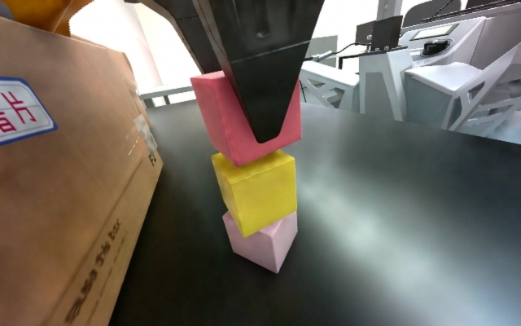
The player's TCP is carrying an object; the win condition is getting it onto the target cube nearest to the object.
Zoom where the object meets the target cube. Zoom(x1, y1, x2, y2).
zoom(170, 80, 340, 250)
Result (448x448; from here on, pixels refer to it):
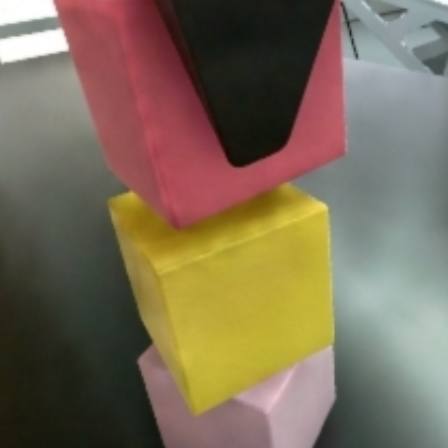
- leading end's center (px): (219, 164)
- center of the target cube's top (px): (207, 201)
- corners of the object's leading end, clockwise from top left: (107, 169), (247, 117), (348, 159), (176, 237)
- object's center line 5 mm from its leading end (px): (215, 141)
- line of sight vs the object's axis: 65°
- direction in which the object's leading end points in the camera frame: [0.15, 0.84, 0.53]
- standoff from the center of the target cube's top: 6 mm
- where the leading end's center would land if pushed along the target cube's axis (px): (224, 192)
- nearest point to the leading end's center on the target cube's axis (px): (202, 172)
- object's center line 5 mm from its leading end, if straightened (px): (215, 141)

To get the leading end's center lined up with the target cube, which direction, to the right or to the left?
left

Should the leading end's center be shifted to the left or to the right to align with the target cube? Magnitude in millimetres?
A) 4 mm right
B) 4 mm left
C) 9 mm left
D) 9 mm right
B

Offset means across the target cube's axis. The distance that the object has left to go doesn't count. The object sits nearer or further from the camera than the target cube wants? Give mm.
Further, 3 mm.

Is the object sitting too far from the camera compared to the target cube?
Yes

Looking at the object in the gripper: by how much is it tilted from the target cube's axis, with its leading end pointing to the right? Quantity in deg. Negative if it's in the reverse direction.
1

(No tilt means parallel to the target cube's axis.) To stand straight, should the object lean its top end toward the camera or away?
away

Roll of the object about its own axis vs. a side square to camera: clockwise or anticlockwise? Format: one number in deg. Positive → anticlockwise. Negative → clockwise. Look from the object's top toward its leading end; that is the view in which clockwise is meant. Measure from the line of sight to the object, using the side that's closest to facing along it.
25
